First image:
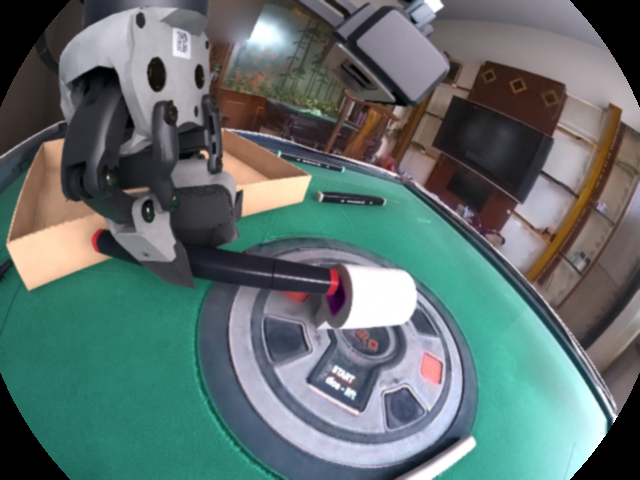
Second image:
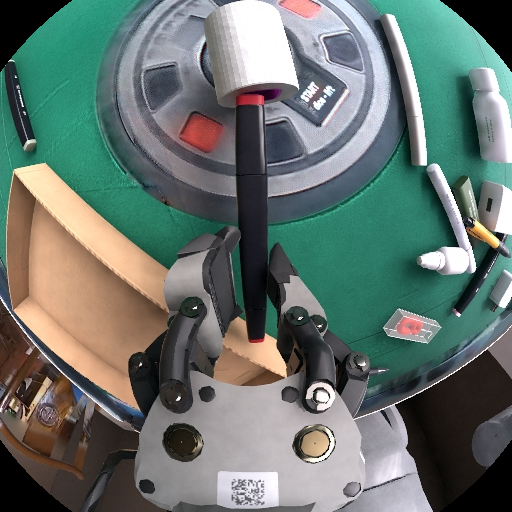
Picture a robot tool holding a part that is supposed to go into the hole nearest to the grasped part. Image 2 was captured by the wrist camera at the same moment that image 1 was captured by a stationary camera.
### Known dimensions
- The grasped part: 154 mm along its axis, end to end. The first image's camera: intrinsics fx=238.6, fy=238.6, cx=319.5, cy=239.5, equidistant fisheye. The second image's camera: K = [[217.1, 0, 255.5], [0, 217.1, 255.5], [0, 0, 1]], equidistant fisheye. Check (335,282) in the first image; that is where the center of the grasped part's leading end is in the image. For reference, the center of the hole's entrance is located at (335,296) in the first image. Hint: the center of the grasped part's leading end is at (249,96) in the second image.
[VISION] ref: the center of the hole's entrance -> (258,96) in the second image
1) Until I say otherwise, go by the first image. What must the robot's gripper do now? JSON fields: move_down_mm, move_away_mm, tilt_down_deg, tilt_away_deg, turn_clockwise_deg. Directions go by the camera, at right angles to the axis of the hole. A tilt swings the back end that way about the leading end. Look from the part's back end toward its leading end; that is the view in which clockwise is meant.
{"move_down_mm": 8.0, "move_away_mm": 1.7, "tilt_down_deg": 3, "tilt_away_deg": -10, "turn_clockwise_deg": 0}
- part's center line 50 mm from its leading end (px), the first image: (248,270)
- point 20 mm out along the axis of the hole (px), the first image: (303,294)
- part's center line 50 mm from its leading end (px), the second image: (251,198)
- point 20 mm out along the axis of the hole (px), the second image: (266,134)
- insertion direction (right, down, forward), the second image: [-0.18, -0.89, -0.42]
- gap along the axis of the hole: 1.2 mm
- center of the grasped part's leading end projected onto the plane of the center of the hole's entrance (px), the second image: (248,94)
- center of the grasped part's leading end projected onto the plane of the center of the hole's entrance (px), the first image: (337,282)
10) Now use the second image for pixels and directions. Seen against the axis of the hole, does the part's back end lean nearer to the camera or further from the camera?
further
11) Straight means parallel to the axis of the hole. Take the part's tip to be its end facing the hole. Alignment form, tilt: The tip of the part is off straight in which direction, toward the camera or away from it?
The tip is off straight by 5° toward the camera.
